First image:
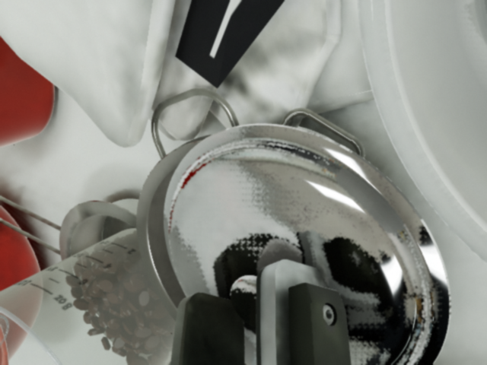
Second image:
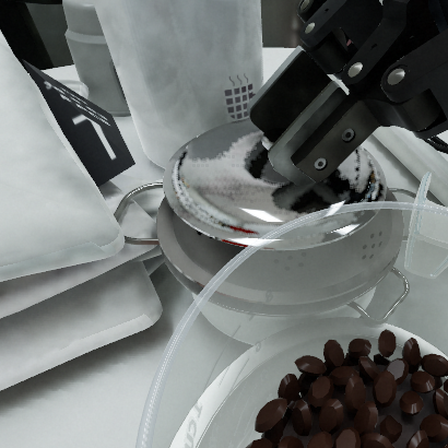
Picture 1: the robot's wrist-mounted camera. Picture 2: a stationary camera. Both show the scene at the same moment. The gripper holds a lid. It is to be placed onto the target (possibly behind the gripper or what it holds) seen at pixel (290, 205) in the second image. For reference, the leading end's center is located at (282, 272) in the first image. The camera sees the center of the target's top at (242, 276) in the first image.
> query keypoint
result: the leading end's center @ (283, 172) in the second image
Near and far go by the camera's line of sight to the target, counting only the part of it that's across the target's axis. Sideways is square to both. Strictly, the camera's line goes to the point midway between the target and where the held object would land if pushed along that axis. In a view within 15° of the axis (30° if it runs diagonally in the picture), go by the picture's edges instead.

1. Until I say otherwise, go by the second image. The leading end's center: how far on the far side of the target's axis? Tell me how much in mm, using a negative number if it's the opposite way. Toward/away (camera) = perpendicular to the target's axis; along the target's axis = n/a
19.6
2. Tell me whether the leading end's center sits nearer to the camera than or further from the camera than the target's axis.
Further
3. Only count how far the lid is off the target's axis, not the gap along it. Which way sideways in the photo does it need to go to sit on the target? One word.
right
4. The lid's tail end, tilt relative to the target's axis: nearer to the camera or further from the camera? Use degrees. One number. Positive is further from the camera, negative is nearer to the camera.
-1.3
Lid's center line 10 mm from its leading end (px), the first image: (267, 289)
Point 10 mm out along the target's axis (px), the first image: (227, 292)
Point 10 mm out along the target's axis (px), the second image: (290, 186)
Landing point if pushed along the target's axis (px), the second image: (283, 179)
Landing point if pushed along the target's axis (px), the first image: (287, 266)
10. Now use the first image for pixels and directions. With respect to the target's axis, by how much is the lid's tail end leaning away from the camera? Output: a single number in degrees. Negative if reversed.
0.9
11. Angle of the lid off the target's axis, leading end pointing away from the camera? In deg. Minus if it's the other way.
-0.9
